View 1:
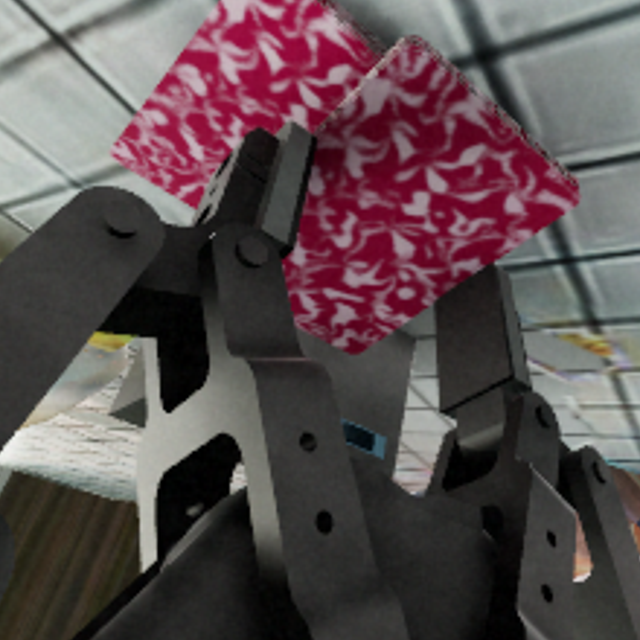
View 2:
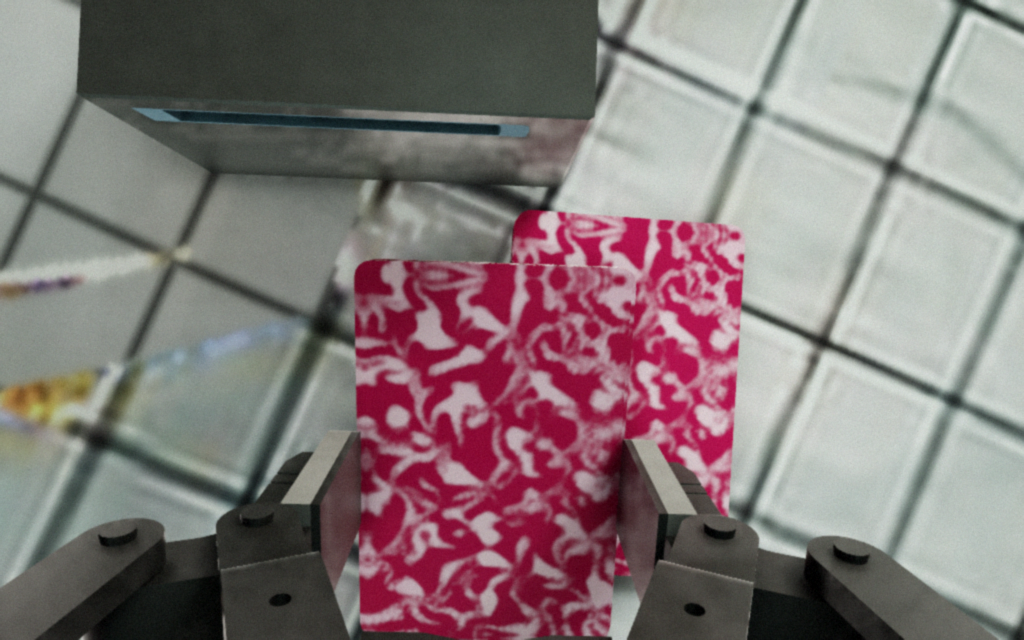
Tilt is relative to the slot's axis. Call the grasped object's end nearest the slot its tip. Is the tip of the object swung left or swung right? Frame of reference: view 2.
It's swung left.
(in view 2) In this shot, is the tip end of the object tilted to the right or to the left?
It's tilted to the left.
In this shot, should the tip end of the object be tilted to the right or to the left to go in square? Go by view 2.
It should be tilted to the right.
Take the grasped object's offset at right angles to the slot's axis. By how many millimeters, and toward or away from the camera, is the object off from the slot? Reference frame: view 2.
14 mm away from the camera.
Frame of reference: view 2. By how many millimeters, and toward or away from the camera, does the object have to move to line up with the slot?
14 mm toward the camera.
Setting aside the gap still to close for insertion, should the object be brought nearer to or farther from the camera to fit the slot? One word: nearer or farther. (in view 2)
nearer
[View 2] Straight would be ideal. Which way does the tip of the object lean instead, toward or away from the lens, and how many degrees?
Toward the lens, 14°
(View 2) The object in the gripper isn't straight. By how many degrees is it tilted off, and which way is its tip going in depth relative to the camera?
14°, tip toward the camera
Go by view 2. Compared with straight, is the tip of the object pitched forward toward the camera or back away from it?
The tip is pitched forward toward the camera.
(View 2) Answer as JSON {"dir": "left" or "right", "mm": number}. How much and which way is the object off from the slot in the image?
{"dir": "right", "mm": 32}
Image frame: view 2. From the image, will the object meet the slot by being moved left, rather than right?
Yes
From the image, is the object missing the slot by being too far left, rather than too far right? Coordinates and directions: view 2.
No
